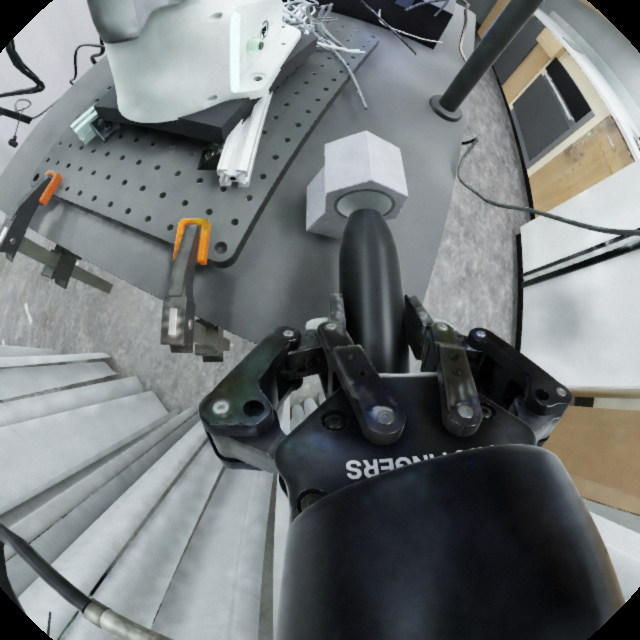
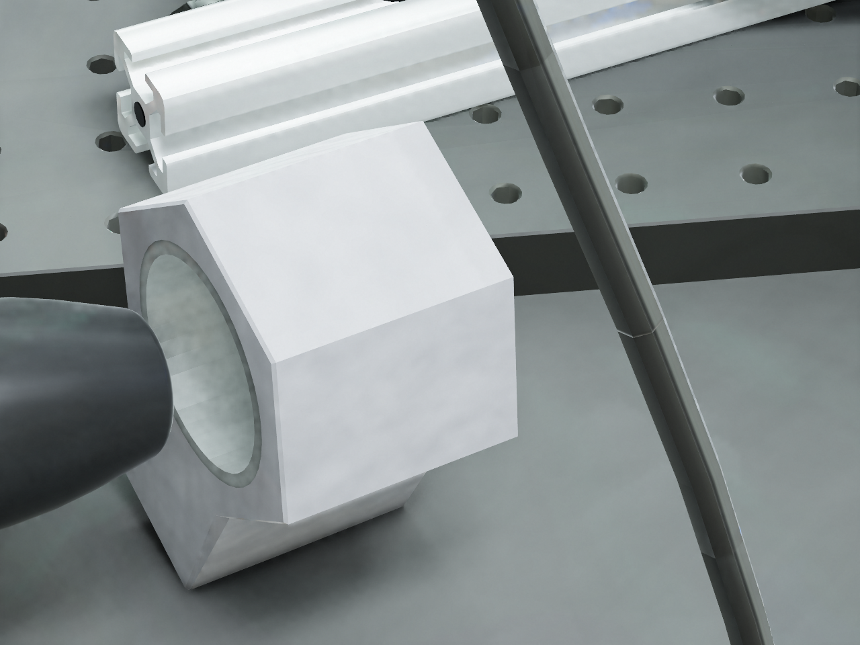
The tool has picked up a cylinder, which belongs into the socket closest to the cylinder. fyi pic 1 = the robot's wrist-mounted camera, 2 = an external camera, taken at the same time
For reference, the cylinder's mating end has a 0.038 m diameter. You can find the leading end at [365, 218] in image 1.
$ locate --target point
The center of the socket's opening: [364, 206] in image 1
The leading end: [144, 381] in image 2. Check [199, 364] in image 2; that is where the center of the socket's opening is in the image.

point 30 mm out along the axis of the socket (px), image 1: [367, 244]
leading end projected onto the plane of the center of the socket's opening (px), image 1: [364, 205]
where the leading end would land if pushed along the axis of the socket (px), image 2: [198, 362]
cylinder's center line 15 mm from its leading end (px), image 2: [61, 398]
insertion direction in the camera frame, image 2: [0.86, -0.31, 0.41]
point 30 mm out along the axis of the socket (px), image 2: [36, 422]
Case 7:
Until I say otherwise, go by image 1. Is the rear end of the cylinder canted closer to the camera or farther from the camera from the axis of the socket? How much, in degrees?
9° closer
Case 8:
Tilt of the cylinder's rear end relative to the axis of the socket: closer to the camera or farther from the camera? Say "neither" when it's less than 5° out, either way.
closer
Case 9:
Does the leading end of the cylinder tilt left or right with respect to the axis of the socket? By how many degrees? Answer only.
1° left
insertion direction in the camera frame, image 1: [0.00, -0.99, 0.15]
